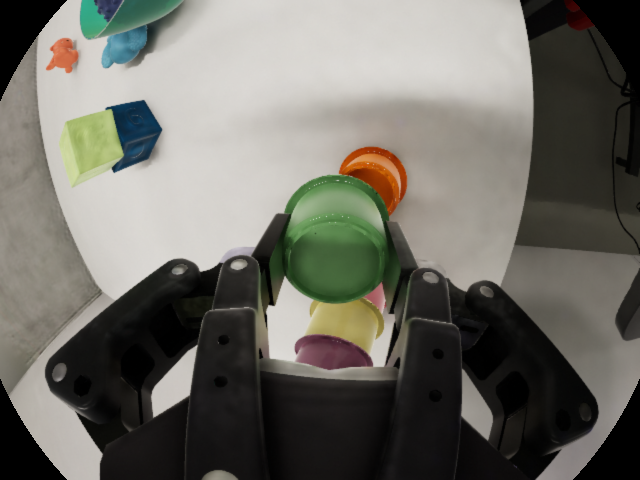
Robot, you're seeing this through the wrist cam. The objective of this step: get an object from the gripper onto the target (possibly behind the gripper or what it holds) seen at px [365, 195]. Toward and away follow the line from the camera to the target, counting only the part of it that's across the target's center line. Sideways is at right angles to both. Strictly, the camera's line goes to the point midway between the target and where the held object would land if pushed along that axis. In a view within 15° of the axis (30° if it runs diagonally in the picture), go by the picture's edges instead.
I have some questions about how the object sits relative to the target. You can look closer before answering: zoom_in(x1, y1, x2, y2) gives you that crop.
zoom_in(250, 130, 410, 290)
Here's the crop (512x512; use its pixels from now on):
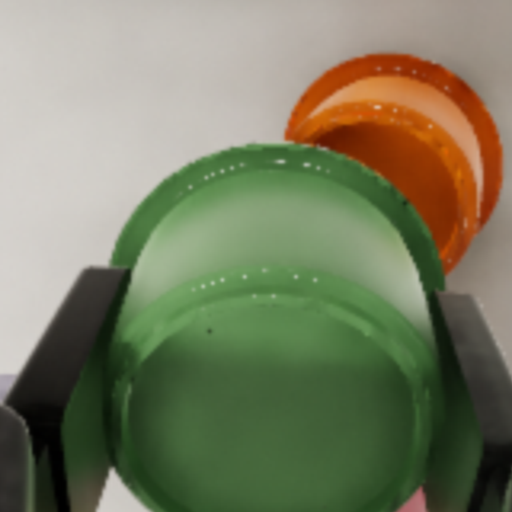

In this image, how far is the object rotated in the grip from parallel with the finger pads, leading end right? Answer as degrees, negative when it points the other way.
0.0

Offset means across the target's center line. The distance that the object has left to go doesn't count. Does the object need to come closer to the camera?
Yes.

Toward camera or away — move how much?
10 mm toward the camera.

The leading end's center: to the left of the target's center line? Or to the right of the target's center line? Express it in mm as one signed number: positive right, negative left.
-7

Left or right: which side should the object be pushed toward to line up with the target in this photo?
right

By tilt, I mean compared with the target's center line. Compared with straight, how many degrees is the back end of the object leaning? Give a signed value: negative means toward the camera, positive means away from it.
-6.7°

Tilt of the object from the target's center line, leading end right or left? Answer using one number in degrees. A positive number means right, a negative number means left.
-12.8

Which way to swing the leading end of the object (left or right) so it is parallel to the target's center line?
right
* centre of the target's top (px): x=370, y=208
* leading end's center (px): x=275, y=305
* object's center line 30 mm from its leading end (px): x=271, y=409
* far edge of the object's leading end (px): x=214, y=430
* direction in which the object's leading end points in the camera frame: [0.08, -0.50, 0.86]
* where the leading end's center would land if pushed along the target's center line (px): x=317, y=235
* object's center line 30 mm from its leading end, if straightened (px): x=214, y=407
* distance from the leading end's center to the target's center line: 12 mm
